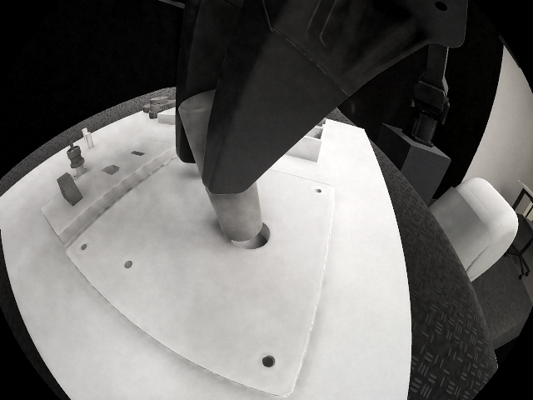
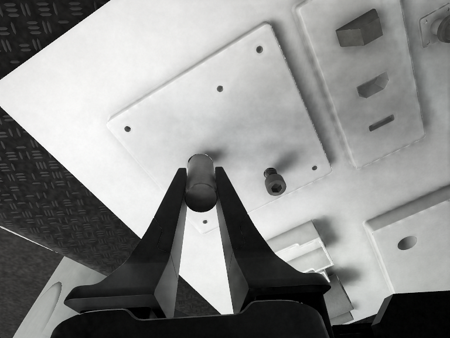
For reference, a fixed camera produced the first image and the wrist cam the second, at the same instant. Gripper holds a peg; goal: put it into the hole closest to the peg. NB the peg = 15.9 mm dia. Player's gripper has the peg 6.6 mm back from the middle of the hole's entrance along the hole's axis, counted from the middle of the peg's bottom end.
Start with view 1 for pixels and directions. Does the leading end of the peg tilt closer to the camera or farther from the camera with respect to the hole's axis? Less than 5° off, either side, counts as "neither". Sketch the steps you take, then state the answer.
If it were straight, the peg would be seen about 44° from end-on
It's seen about 37° from end-on
Its tail end leans 44 - 37 = 7° closer to the camera, so its leading end points farther from the camera
So: farther
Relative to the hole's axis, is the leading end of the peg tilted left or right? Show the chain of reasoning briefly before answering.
Leading end at (242, 224)
30 mm back along its center line: (225, 161)
If it were straight, that would be at (243, 153)
The difference has a component of 16.9 px left
At about 3.41 px/mm, that's 16.9 / 3.41 = 5.0 mm
Its tail end leans asin(5.0 / 30) = 10° that way, so its leading end points right
So: right
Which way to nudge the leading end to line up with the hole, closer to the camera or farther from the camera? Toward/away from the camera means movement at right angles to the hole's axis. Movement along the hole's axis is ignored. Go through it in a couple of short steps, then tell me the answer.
View 1: leading end at (242, 224), hole at (249, 232)
View 2: leading end at (201, 165), hole at (200, 164)
Let g be the gap along the axis, d the offset away from view 1's camera, and s the offset to the right in view 1
s ≈ -3.1 mm
In view 1 it looks 3.0 mm out along the axis: 0.67 g + 0.74 d + 0.02 s = 3.0
In view 2 it looks 0.4 mm across the axis (right is positive): 0.8 d - 0.6 s = 0.4
Solving: g = 6.6 mm, d = -1.8 mm
So: farther
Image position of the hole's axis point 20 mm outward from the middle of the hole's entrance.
(251, 194)
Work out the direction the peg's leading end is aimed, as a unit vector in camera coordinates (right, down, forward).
[0.07, 0.68, 0.73]
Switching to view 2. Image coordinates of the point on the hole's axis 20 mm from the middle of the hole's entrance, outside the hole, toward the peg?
(200, 181)
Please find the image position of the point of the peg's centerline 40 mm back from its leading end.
(201, 190)
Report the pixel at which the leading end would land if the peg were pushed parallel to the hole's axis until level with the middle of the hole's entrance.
(200, 160)
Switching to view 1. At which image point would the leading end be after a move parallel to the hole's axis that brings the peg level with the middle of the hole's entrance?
(242, 235)
